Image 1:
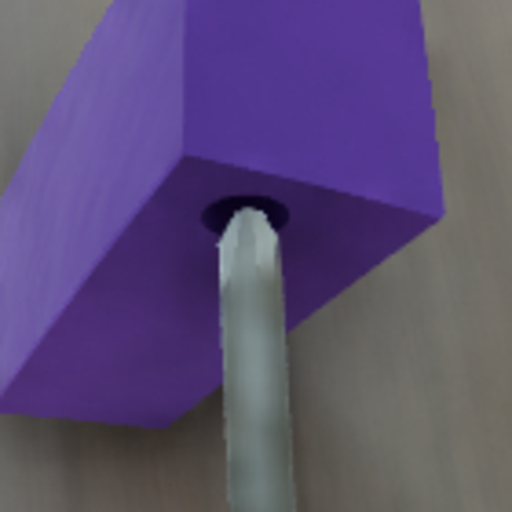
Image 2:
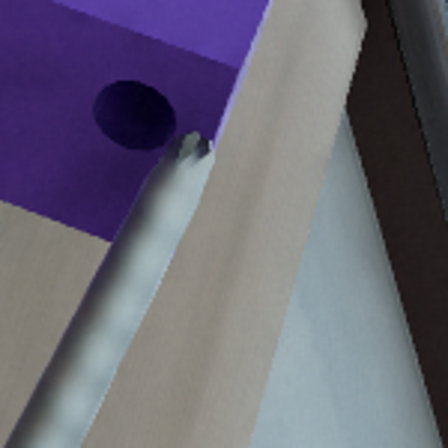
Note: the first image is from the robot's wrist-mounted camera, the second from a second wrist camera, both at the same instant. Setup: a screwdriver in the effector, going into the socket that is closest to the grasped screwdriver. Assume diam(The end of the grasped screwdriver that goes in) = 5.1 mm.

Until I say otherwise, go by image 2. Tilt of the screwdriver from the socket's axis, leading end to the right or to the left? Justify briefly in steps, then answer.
Leading end at (198, 138)
30 mm back along its center line: (84, 360)
If it were straight, that would be at (106, 359)
The difference has a component of 19.7 px to the left
At about 12.57 px/mm, that's 19.7 / 12.57 = 1.6 mm
Its rear end leans asin(1.6 / 30) = 3° that way, so its leading end points to the right
Final answer: Right

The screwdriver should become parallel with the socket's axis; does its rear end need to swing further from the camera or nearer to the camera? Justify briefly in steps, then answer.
Leading end at (198, 138)
30 mm back along its center line: (84, 360)
If it were straight, that would be at (106, 359)
The difference has a component of 11.0 px further from the camera
At about 8.42 px/mm, that's 11.0 / 8.42 = 1.3 mm
Its rear end leans asin(1.3 / 30) = 2° that way, so its leading end points nearer to the camera
Final answer: Nearer

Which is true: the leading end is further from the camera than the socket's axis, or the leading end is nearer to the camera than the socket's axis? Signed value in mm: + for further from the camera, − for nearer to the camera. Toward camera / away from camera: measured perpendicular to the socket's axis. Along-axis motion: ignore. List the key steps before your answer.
Image 2: leading end at (198, 138), socket at (134, 116)
Image 1: leading end at (248, 209), socket at (245, 217)
Let g be the gap along the axis, d the offset away from image 2's camera, and s the offset to the right in image 2
s ≈ 6.4 mm
In image 2 it looks -0.7 mm out along the axis: 0.64 g + 0.77 d - 0.02 s = -0.7
In image 1 it looks 0.3 mm across the axis (right is positive): 0.86 d + 0.52 s = 0.3
Solving: g = 3.3 mm, d = -3.5 mm
Final answer: -3.5
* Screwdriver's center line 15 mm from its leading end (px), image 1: (254, 372)
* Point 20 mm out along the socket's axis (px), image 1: (250, 415)
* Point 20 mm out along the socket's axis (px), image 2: (71, 248)
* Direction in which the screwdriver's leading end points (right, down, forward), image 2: [0.41, -0.61, 0.68]
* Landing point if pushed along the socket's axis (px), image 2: (207, 116)
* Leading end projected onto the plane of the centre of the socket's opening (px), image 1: (247, 176)
